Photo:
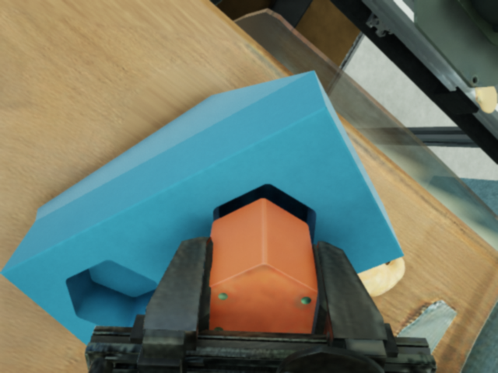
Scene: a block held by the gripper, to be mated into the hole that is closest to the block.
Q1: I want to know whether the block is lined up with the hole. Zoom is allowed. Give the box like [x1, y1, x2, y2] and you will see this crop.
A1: [120, 110, 360, 350]
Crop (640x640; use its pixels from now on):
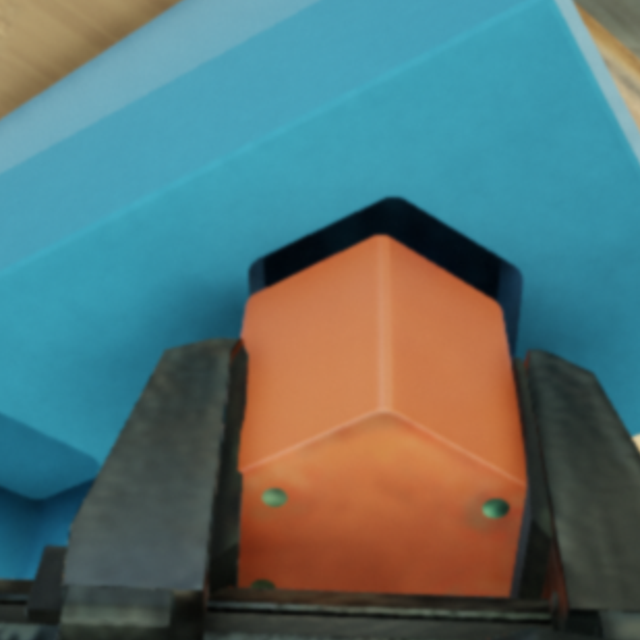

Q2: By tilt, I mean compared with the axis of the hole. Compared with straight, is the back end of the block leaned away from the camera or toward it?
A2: Toward the camera

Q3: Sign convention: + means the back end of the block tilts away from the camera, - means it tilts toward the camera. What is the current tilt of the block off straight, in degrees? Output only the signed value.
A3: -3

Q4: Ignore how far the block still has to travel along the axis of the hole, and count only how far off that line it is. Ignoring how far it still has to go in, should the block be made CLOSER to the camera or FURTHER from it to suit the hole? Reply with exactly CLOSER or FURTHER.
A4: CLOSER

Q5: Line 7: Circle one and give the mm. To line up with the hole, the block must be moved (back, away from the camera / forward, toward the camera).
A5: Forward, toward the camera, 4.2 mm
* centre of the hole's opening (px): [387, 328]
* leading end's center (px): [375, 358]
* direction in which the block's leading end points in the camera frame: [0.02, -0.50, 0.87]
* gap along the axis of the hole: 2.0 mm
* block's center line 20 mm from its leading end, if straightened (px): [376, 452]
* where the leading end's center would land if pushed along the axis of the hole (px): [375, 350]
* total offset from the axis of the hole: 4.7 mm
